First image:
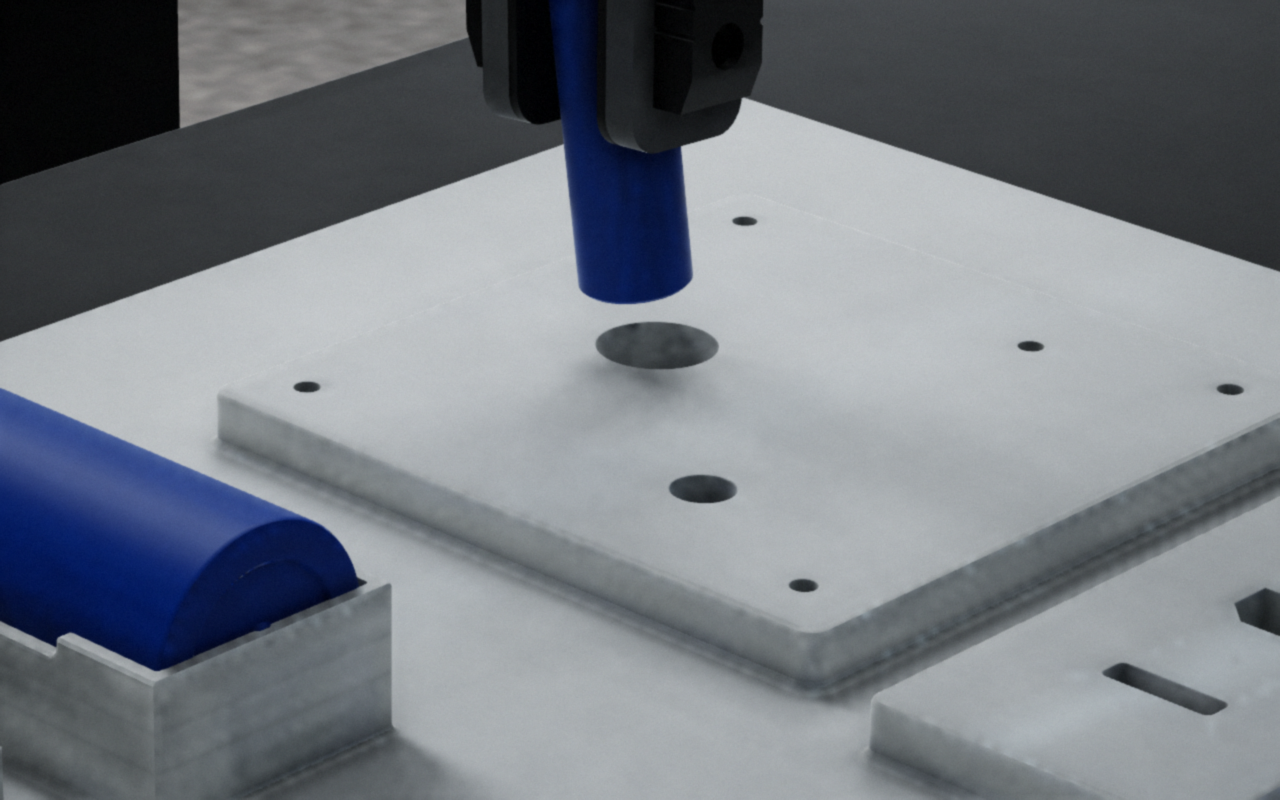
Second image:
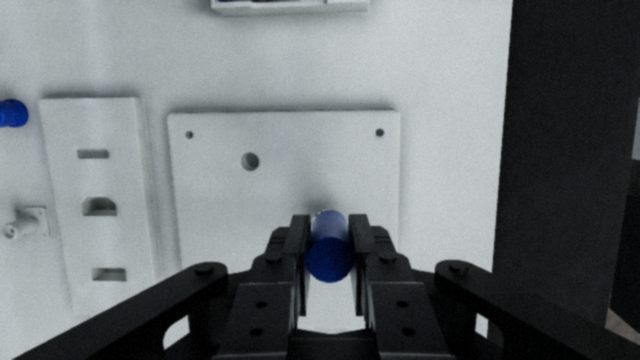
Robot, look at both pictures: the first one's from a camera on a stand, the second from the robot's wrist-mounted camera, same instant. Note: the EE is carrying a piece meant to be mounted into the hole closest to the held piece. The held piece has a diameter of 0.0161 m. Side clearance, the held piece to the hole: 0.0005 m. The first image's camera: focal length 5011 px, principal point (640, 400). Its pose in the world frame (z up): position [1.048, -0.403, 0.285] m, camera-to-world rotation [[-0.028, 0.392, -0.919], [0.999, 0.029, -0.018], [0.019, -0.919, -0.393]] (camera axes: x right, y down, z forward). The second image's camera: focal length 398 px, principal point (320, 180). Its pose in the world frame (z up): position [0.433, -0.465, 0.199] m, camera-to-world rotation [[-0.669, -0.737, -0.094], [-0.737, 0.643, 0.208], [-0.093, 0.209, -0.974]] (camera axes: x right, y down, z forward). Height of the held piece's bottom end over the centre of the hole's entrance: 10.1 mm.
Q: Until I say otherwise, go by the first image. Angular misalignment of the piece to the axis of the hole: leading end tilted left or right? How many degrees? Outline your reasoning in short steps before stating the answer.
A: Leading end at (636, 282)
20 mm back along its center line: (622, 149)
If it were straight, that would be at (638, 148)
The difference has a component of 15.9 px left
At about 7.23 px/mm, that's 15.9 / 7.23 = 2.2 mm
Its tail end leans asin(2.2 / 20) = 6° that way, so its leading end points right
So: 6° right
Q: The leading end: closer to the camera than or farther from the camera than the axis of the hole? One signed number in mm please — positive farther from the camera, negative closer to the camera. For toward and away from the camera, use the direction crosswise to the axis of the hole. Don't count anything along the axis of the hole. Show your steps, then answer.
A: The first image: leading end at (636, 282), hole at (657, 344)
The second image: leading end at (330, 226), hole at (329, 226)
Let g be the gap along the axis, d the offset away from the first image's camera, and s the offset to the right in the first image
s ≈ -3.2 mm
In the first image it looks 8.7 mm out along the axis: 0.92 g + 0.38 d = 8.7
In the second image it looks 0.4 mm across the axis (right is positive): 0.82 d - 0.58 s = 0.4
Solving: g = 10.2 mm, d = -1.8 mm
So: -1.8
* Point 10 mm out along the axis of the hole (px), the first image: (658, 278)
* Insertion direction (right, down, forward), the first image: [-0.02, 0.92, 0.39]
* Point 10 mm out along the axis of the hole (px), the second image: (327, 233)
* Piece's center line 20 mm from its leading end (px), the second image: (330, 237)
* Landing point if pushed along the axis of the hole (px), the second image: (331, 219)
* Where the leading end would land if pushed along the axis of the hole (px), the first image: (634, 349)
